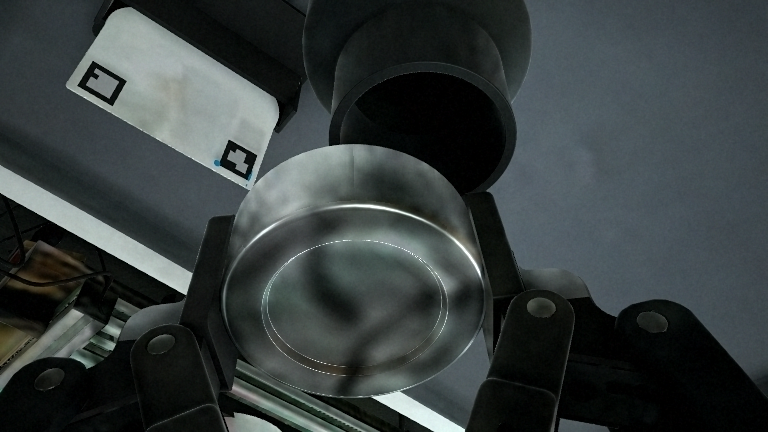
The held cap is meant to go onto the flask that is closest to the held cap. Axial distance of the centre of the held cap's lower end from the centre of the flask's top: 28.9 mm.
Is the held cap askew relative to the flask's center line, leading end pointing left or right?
left
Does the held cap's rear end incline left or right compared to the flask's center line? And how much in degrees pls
3° right
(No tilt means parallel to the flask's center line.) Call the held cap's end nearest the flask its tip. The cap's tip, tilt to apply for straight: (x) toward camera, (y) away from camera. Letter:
x
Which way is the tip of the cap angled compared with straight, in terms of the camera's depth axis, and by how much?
Away from the camera, 8°
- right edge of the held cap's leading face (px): [472, 243]
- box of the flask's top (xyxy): [329, 61, 517, 213]
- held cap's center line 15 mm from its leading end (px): [354, 289]
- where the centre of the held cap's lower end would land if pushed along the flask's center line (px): [358, 170]
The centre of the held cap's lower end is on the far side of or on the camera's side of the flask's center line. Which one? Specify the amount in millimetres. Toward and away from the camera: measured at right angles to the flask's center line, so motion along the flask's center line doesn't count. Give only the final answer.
9 mm to the far side
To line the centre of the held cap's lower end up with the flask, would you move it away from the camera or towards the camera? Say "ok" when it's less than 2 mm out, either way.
towards
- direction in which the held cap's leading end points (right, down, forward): [-0.05, -0.58, 0.81]
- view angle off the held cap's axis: 38°
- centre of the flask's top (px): [422, 144]
